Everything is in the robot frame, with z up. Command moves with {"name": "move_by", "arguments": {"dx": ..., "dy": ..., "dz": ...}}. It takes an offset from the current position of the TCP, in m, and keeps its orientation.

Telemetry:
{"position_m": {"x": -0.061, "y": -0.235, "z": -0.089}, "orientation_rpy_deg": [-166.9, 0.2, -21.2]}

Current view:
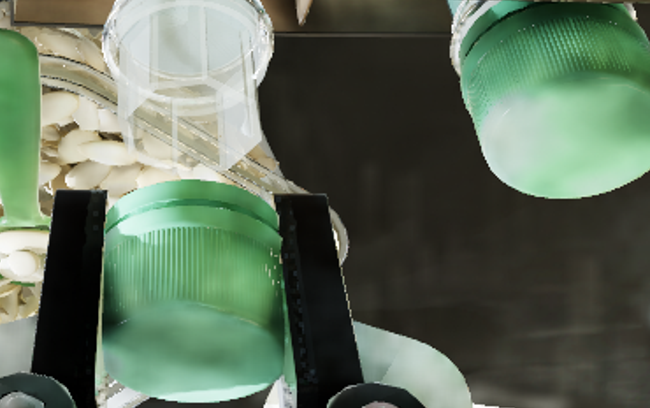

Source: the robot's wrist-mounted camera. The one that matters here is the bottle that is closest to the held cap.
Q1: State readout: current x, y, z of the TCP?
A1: {"x": -0.061, "y": -0.235, "z": -0.089}
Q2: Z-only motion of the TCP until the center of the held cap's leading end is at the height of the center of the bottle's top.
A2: {"name": "move_by", "arguments": {"dx": 0.000, "dy": 0.000, "dz": -0.013}}
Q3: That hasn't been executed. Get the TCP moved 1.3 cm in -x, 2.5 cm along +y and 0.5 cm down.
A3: {"name": "move_by", "arguments": {"dx": -0.013, "dy": 0.025, "dz": -0.005}}
